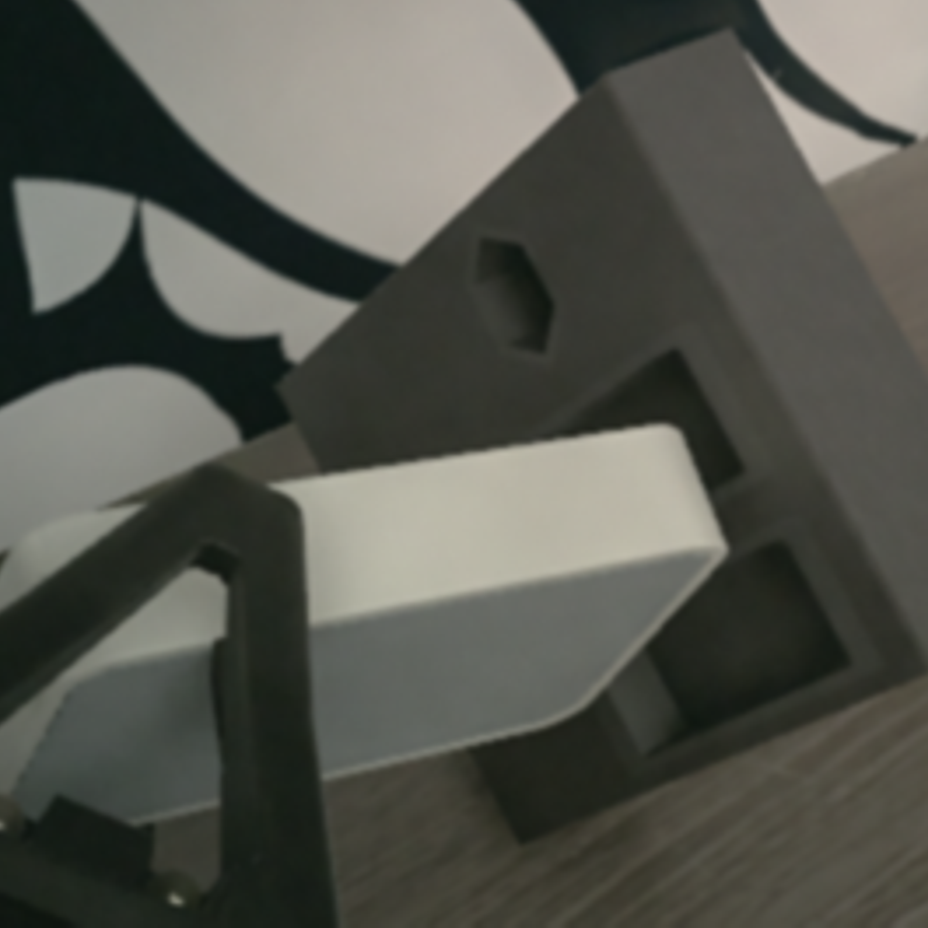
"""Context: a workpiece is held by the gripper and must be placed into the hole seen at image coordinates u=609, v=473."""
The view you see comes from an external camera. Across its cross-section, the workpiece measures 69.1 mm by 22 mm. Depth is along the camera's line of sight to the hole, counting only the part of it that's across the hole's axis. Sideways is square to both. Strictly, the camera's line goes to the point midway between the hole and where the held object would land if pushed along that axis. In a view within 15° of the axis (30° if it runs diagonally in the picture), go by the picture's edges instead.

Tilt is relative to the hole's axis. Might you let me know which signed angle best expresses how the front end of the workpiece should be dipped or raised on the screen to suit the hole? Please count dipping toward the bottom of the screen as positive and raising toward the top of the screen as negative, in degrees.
-16°
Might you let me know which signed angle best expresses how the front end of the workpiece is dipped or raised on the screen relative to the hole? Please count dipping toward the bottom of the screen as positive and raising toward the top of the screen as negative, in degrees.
+16°
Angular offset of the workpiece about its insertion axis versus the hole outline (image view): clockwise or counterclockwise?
counterclockwise
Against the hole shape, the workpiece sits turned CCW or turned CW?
CCW
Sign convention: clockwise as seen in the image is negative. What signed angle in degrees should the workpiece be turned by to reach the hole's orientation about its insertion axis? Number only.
-11
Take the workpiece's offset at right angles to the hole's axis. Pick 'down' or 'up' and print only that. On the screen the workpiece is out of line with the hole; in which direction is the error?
down
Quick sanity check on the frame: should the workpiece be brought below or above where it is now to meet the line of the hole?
Above
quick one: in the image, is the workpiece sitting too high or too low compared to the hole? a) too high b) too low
b
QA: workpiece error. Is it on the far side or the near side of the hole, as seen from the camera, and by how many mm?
Near side, 1.8 mm
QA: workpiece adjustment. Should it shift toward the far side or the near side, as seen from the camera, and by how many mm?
Far side, 1.8 mm
